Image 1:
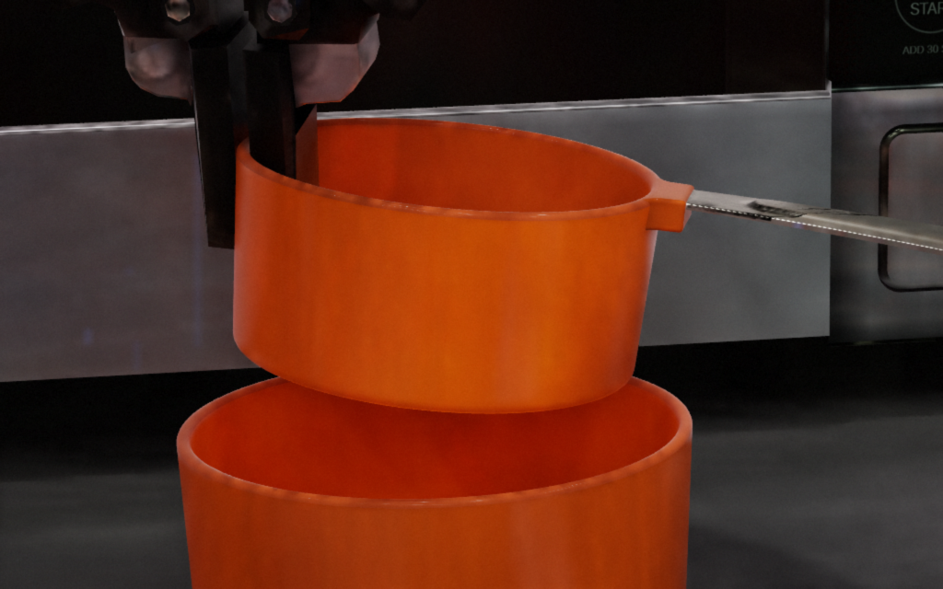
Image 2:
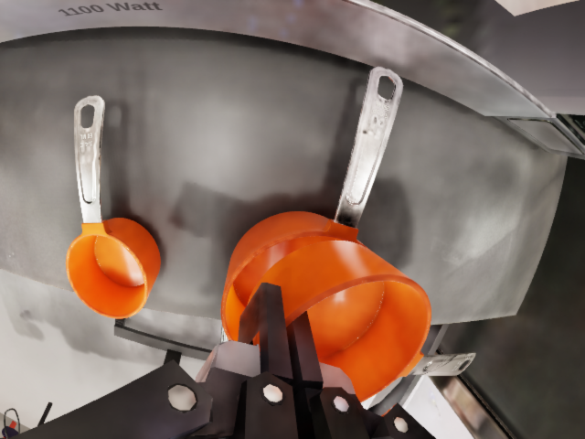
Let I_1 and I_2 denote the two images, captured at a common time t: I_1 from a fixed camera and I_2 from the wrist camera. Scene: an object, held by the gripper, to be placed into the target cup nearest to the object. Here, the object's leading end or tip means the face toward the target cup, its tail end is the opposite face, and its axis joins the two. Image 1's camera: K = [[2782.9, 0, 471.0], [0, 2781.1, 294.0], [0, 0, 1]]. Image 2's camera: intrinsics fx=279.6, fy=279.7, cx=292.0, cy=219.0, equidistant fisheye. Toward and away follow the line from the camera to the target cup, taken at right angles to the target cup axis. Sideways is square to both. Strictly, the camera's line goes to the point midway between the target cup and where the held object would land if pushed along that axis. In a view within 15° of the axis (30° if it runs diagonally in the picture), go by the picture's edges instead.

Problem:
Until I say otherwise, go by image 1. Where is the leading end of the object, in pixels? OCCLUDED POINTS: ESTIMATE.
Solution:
(433, 354)
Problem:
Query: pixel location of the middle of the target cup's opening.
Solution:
(434, 422)
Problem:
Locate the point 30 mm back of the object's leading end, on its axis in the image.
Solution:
(449, 187)
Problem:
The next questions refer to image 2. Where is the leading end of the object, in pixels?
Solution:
(321, 308)
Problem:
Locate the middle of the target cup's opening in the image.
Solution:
(309, 314)
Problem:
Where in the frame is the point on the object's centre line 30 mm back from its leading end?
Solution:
(348, 352)
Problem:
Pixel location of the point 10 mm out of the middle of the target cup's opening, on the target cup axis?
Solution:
(314, 326)
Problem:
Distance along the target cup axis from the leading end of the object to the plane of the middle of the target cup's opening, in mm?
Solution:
9.5 mm
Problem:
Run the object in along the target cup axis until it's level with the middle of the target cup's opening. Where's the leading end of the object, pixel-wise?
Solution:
(316, 298)
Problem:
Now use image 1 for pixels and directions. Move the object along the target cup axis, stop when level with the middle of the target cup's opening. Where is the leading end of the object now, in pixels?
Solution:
(435, 406)
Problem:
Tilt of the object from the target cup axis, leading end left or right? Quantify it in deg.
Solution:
Left, 7°
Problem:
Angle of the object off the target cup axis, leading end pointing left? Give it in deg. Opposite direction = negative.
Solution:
+7
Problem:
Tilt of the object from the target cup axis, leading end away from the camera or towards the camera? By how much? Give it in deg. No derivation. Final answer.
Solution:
Away, 1°
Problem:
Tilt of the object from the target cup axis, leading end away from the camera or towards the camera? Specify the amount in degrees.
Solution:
Away, 1°
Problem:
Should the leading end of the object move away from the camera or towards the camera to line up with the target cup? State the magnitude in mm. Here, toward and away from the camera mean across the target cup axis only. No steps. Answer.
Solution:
Towards, 9.9 mm
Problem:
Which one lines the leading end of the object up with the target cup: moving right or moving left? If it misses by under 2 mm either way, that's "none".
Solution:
none
